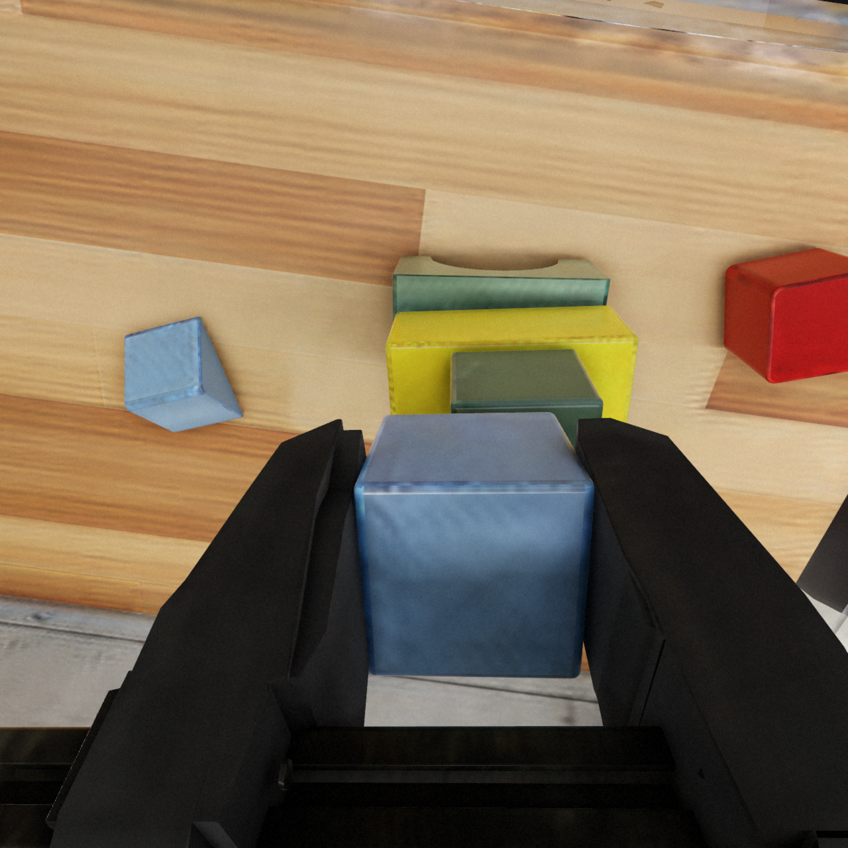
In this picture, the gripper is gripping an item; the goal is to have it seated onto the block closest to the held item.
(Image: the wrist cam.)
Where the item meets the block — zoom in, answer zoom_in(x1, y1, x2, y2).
zoom_in(220, 260, 640, 680)
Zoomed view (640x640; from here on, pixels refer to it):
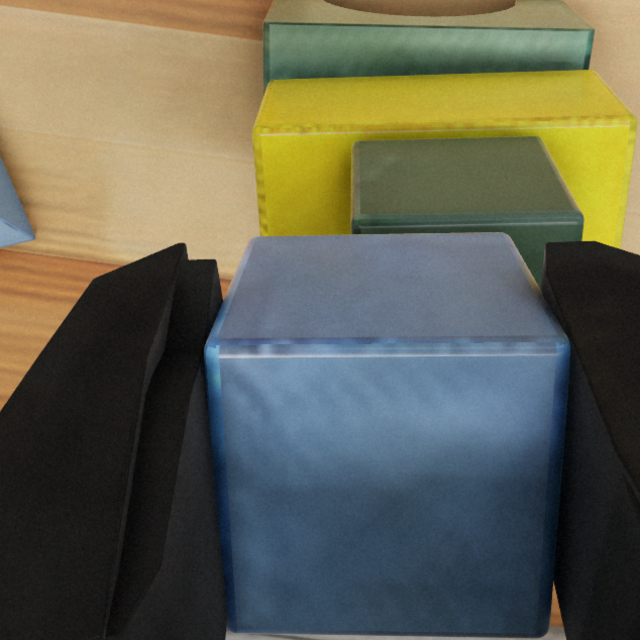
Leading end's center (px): (378, 349)
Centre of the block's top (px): (464, 317)
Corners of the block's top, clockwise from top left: (349, 218), (588, 213), (567, 406), (355, 408)
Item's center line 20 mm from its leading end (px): (383, 438)
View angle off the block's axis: 32.2 deg
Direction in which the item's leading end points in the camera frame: [0.05, -0.31, 0.95]
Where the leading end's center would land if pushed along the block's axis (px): (376, 289)
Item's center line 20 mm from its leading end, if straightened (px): (381, 466)
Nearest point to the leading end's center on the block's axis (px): (477, 380)

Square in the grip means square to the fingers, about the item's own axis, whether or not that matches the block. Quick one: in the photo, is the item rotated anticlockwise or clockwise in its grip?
It's rotated clockwise in its grip.

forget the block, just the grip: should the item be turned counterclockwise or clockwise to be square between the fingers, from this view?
counterclockwise

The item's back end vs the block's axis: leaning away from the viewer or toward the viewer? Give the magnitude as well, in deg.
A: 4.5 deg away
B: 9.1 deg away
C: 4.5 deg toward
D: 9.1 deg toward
D

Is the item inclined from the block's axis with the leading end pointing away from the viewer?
Yes

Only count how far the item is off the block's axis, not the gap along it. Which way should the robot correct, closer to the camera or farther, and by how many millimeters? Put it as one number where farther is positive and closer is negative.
+5.8 mm

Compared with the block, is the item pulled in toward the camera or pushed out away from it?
Pulled in

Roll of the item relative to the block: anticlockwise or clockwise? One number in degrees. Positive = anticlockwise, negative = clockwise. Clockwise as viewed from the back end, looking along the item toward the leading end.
-0.8

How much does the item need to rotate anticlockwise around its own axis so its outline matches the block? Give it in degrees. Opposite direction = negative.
0.8
